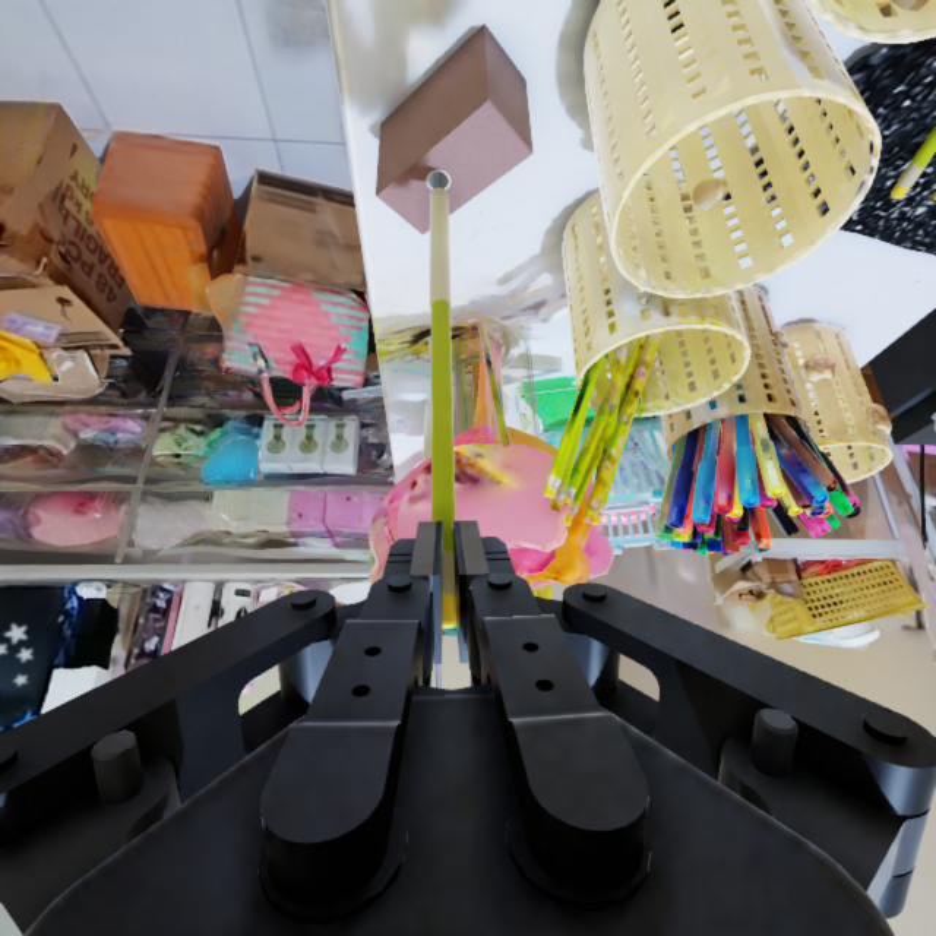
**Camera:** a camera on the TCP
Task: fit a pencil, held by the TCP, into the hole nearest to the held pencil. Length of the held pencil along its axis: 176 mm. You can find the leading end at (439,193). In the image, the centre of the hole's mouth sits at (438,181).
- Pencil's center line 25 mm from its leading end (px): (439,234)
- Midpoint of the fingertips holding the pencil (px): (448,563)
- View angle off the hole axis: 38 degrees
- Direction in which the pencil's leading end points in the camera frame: [-0.03, -0.88, 0.47]
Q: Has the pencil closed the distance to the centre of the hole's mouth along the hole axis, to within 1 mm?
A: No
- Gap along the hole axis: 11.4 mm
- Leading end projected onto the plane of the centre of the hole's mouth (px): (439,174)
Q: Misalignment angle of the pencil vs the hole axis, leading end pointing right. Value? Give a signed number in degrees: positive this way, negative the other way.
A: -1
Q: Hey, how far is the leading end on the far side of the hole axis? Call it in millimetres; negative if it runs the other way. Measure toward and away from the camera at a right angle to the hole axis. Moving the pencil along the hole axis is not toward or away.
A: -3.3
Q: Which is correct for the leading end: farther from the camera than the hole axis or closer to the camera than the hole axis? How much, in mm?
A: 3.3 mm closer
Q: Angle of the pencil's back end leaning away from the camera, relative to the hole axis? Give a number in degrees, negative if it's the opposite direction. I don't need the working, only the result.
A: -4
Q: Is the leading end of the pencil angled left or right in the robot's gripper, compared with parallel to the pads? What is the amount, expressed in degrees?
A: 0 degrees
